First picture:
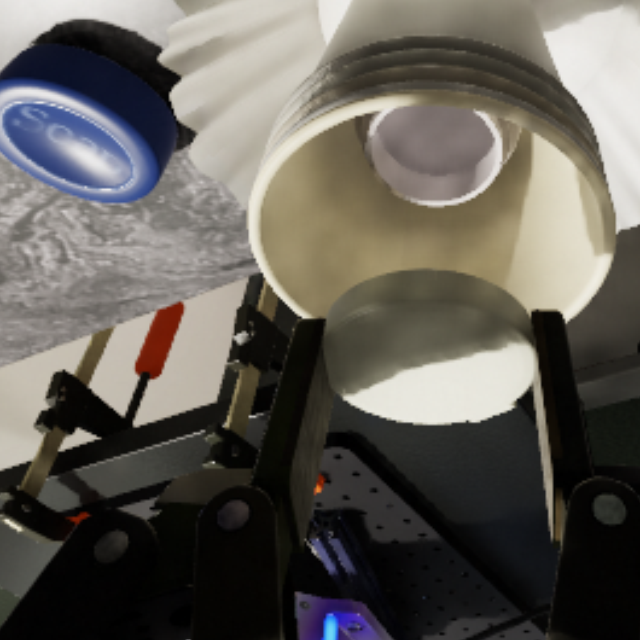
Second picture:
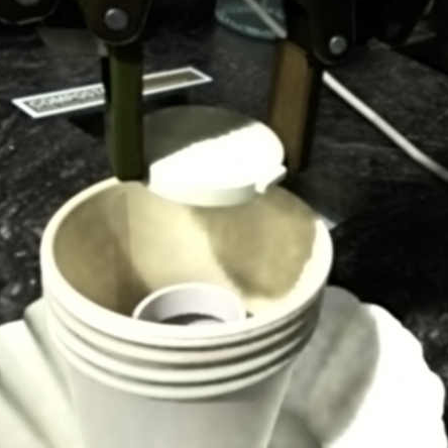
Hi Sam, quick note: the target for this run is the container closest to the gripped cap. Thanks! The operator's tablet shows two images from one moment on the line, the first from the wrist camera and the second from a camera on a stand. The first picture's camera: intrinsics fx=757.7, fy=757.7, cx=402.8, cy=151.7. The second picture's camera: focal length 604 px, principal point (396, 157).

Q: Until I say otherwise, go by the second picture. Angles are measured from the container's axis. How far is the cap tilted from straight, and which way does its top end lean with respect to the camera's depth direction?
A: 3 degrees, top end toward the camera
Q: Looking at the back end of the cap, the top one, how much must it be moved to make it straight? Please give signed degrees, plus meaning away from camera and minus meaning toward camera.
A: +3°
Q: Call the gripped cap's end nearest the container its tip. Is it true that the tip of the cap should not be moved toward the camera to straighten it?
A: No
